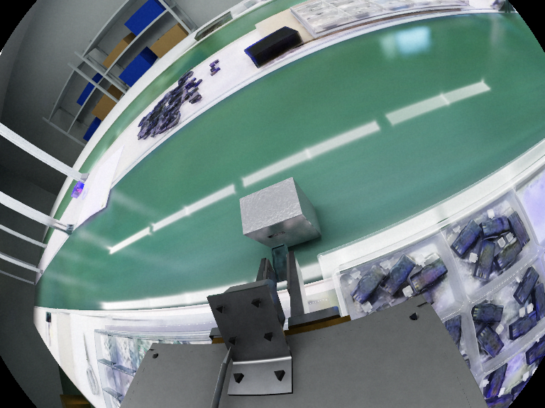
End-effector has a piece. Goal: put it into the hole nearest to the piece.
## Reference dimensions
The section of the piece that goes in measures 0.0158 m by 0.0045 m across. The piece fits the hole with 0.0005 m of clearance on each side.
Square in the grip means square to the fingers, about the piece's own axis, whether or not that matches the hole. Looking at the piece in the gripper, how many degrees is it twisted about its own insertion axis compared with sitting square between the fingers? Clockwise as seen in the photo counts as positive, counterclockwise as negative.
-11.5°

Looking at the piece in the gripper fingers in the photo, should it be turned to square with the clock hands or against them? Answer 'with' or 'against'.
with

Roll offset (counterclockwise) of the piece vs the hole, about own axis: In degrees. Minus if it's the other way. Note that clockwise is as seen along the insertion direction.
2.1

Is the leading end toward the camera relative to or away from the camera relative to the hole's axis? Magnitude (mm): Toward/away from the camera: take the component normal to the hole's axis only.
Unclear from this view: probably between 1 mm toward and 10 mm away. I'd look again from closer, or from another side.

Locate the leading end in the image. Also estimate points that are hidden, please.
(278, 245)

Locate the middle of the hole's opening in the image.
(276, 234)

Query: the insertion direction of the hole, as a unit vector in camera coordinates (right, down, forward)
[-0.16, -0.86, 0.49]

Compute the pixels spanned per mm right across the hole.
1.1

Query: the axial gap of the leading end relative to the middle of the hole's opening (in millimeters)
10 mm

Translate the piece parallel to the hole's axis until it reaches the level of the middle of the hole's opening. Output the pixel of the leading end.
(276, 235)

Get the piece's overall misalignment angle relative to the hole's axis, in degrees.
1.2°
